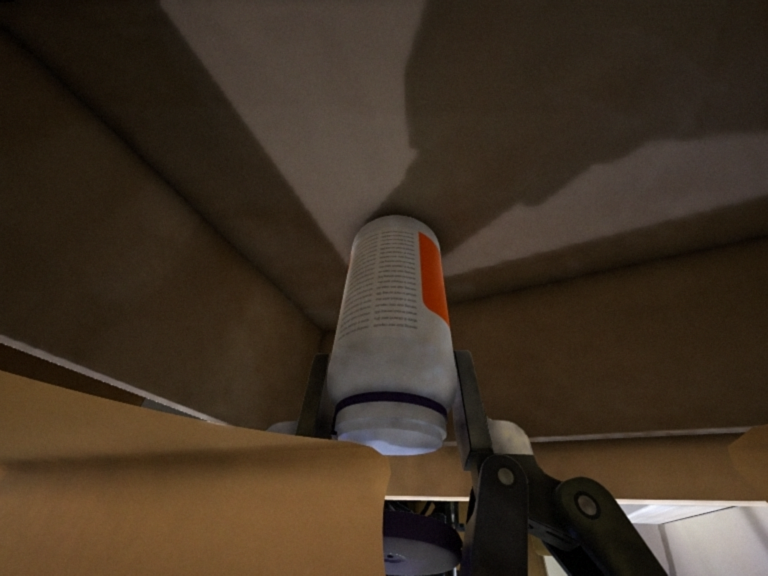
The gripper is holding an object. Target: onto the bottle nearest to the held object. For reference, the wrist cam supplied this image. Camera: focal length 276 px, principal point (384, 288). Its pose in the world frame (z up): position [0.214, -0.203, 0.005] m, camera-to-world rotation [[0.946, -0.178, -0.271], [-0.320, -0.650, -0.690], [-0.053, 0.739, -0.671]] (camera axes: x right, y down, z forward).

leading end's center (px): (389, 535)
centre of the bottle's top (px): (389, 444)
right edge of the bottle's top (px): (443, 447)
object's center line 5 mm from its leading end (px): (388, 559)
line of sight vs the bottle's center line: 77 degrees
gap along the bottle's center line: 22.8 mm
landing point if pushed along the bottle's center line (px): (392, 446)
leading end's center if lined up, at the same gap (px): (386, 535)
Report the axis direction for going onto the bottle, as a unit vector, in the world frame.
[0.00, 0.00, -1.00]
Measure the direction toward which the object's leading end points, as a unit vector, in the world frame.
[-0.07, -0.22, -0.97]
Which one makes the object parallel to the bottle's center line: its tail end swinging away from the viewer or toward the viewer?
away
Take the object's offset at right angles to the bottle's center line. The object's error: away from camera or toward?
Away from the camera.
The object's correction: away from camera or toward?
Toward the camera.
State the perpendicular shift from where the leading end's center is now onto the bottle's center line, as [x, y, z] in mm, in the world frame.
[0.2, 3.2, 0.0]
